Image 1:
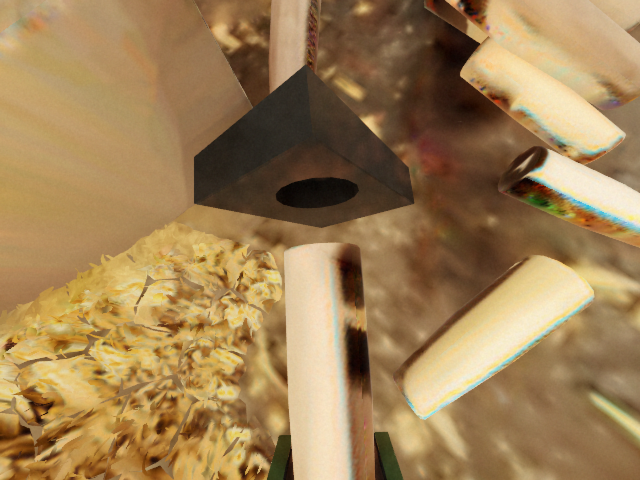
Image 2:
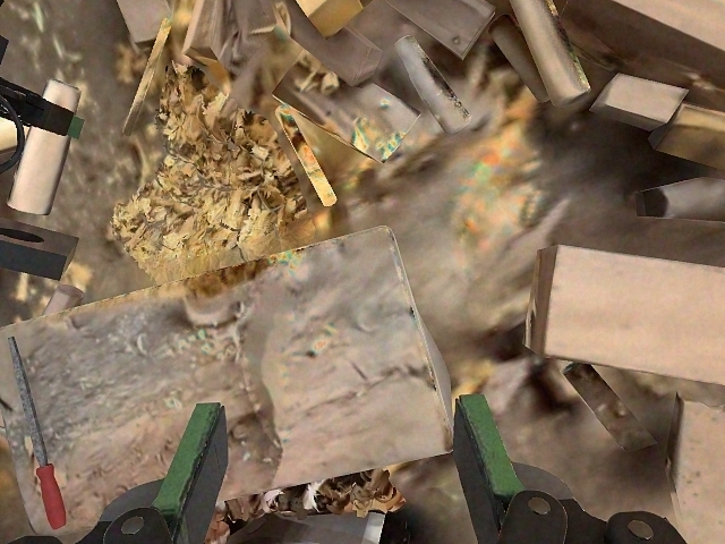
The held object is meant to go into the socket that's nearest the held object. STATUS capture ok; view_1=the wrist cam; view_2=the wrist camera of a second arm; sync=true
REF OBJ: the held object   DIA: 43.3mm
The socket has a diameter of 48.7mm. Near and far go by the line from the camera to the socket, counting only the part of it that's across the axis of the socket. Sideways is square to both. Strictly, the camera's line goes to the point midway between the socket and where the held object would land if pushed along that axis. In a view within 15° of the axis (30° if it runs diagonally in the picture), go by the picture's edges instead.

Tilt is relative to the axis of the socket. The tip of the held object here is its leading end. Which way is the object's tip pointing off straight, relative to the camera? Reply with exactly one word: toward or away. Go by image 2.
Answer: away
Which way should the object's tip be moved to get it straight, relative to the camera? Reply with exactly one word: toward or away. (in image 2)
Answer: toward
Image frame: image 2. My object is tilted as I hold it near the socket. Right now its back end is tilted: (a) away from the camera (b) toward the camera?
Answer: b
